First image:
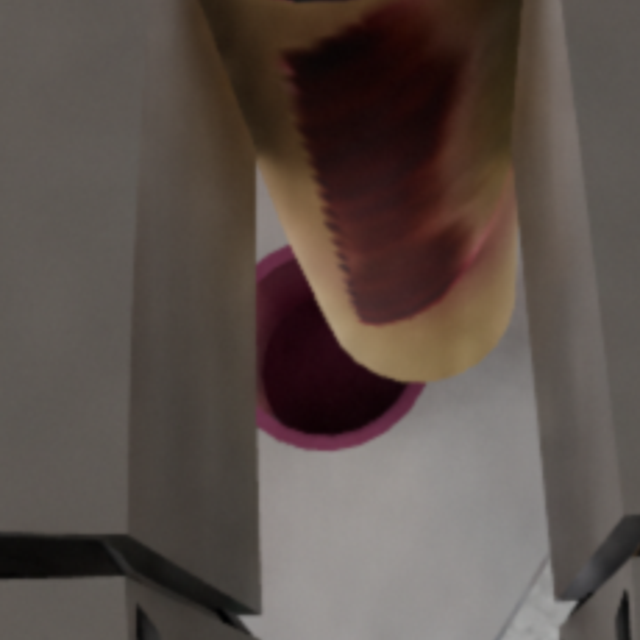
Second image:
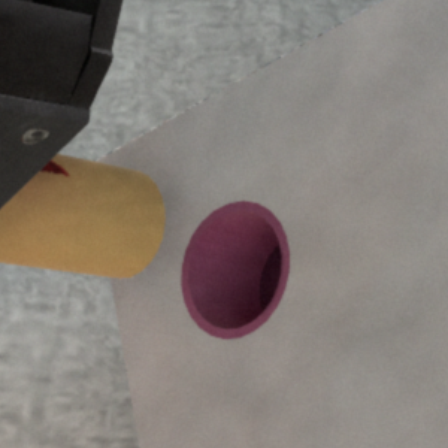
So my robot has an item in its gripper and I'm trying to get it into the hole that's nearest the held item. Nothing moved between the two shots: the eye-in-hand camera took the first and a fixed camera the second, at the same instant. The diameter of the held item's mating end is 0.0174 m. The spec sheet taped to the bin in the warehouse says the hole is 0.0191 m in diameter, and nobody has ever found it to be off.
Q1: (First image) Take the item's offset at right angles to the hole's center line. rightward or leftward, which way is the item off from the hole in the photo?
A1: rightward

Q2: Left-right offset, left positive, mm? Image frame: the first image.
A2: -10.1 mm

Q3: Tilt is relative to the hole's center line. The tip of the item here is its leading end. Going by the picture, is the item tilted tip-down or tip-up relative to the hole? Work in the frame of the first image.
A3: tip-down

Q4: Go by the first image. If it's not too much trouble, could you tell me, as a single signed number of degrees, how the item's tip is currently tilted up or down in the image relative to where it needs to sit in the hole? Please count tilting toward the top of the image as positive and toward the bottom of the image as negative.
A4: -4°

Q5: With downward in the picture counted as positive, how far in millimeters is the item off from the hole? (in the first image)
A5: -1.9 mm

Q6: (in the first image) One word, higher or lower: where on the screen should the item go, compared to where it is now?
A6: lower
